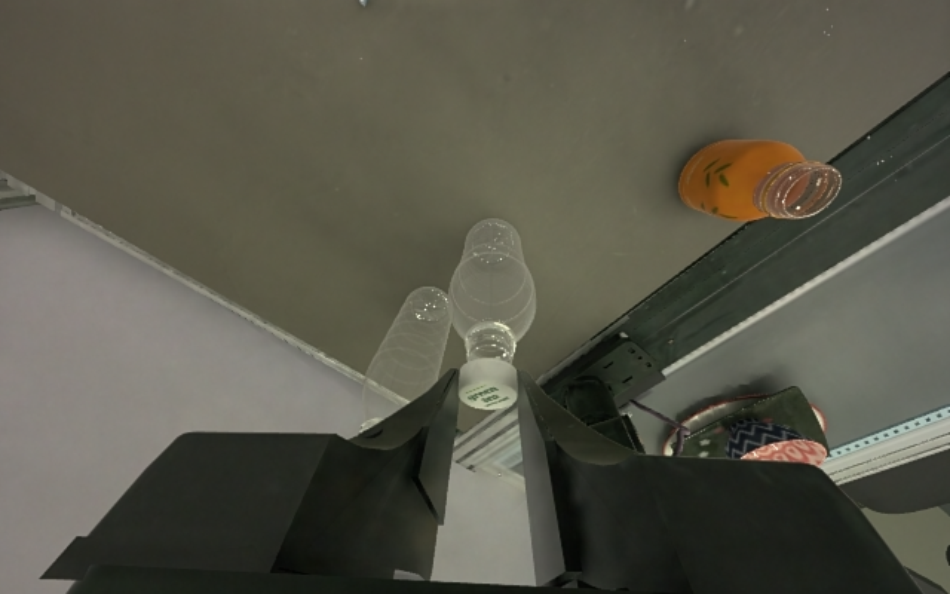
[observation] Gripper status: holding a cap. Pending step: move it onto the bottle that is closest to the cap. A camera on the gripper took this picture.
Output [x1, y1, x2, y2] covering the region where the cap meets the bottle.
[420, 280, 570, 430]
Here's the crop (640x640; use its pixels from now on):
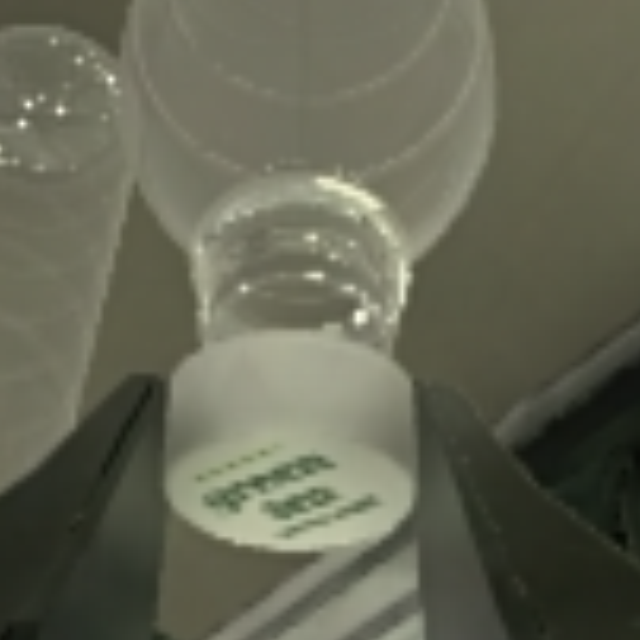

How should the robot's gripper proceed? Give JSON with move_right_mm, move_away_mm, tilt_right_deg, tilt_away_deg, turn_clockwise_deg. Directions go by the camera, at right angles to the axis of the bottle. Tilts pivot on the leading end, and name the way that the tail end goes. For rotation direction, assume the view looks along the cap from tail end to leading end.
{"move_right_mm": 0.7, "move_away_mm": 2.2, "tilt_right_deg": -1, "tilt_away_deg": -15, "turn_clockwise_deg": 0}

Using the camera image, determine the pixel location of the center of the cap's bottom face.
(290, 400)

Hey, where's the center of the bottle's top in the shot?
(298, 345)

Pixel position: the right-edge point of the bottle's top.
(392, 349)

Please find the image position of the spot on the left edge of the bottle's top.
(204, 341)

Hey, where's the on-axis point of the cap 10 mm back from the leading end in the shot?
(289, 476)

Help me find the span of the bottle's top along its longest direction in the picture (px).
185 px

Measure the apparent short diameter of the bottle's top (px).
140 px

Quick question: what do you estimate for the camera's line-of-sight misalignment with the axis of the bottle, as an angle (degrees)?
42 degrees

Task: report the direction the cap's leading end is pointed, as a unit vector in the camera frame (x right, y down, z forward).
[0.05, -0.69, 0.72]

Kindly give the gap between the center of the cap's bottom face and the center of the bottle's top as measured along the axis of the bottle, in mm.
12 mm

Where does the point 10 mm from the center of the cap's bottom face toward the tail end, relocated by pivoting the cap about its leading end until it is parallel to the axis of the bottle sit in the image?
(288, 463)

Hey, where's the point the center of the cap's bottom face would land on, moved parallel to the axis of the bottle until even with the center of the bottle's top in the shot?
(292, 332)
